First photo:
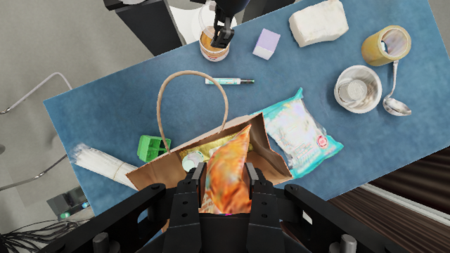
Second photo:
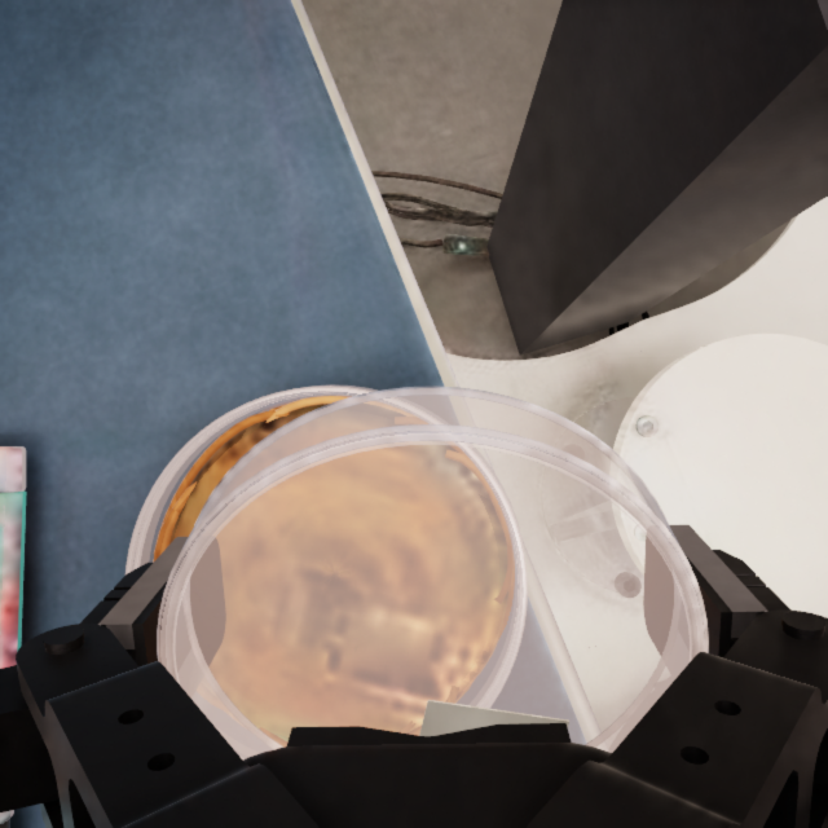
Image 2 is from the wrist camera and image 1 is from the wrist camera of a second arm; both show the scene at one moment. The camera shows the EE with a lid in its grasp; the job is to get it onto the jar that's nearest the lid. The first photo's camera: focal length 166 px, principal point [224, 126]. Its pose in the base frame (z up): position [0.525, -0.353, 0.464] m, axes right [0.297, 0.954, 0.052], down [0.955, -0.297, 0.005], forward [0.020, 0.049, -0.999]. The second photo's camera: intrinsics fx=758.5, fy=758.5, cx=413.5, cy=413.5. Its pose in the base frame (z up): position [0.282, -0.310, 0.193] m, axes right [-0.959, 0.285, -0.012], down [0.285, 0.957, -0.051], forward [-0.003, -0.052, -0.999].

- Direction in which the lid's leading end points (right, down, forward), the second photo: [0.02, -0.40, 0.92]
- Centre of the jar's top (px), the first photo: [214, 36]
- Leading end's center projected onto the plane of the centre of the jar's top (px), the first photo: [214, 28]
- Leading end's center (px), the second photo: [430, 615]
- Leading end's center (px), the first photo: [214, 22]
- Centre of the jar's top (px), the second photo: [325, 587]
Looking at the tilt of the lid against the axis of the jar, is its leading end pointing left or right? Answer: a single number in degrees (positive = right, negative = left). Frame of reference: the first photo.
-27
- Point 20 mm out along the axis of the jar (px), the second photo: [309, 608]
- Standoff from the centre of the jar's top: 22.2 mm
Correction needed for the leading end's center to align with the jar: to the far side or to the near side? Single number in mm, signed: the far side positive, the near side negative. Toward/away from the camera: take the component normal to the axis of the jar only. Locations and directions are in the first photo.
-20.6
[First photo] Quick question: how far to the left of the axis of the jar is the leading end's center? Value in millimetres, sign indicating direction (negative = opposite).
-0.6
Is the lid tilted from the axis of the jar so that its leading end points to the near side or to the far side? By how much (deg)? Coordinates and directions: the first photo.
1° to the far side
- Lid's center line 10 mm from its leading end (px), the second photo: [430, 656]
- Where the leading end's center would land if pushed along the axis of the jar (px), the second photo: [429, 591]
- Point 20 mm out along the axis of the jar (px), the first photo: [214, 32]
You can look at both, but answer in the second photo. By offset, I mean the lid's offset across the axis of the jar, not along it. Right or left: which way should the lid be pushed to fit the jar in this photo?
It should be pushed to the left.
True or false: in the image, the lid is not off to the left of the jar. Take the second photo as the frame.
True
